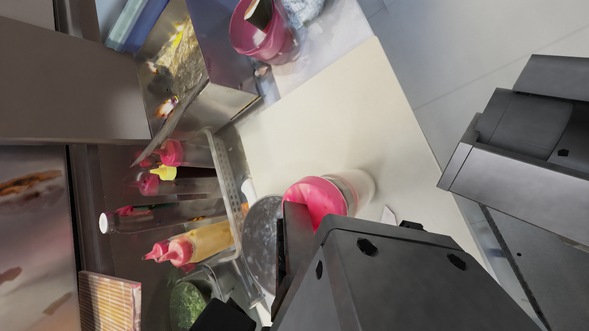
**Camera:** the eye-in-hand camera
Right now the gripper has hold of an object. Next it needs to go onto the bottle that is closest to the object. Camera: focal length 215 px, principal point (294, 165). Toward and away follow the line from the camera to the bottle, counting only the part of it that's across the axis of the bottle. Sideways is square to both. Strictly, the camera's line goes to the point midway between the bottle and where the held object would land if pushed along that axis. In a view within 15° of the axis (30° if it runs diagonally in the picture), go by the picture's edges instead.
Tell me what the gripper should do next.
Swing the object's tail end 10 degrees up in the image and 9 degrees toward the camera, pivoting on its leading end. Shift the object 0.6 mm toward the camera. Then slide it straight on.
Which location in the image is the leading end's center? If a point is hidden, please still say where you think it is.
(317, 206)
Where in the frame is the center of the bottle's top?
(321, 205)
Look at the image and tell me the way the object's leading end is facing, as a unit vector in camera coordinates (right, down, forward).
[0.58, -0.20, 0.79]
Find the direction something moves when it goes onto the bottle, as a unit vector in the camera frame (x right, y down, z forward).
[0.53, 0.01, 0.85]
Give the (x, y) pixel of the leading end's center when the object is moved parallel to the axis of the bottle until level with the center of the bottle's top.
(321, 205)
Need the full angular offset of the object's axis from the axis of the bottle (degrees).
13
